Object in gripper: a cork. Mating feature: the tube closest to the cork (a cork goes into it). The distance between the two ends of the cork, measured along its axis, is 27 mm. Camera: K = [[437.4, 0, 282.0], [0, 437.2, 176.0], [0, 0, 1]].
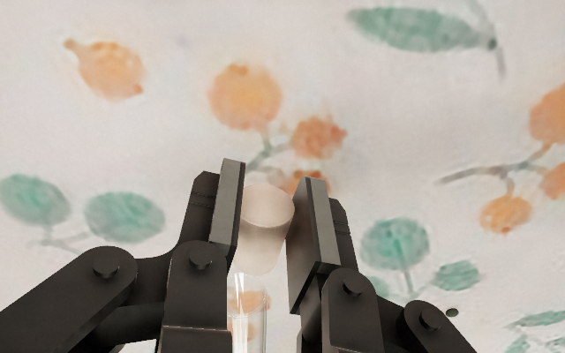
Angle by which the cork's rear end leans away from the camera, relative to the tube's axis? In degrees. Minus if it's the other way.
-6
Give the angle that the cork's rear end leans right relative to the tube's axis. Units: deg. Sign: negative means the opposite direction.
6
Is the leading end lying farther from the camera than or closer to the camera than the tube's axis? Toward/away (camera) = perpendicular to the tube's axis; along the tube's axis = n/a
farther
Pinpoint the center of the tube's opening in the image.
(239, 292)
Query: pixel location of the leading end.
(254, 257)
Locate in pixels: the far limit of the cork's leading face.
(254, 240)
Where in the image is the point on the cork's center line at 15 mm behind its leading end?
(259, 229)
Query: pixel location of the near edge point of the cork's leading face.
(254, 277)
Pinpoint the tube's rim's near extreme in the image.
(239, 313)
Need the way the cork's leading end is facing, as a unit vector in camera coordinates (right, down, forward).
[-0.16, 0.74, 0.65]
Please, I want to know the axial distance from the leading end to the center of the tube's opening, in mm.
10
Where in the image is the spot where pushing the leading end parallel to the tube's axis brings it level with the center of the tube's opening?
(254, 276)
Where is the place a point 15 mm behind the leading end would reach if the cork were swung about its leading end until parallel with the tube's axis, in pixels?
(254, 226)
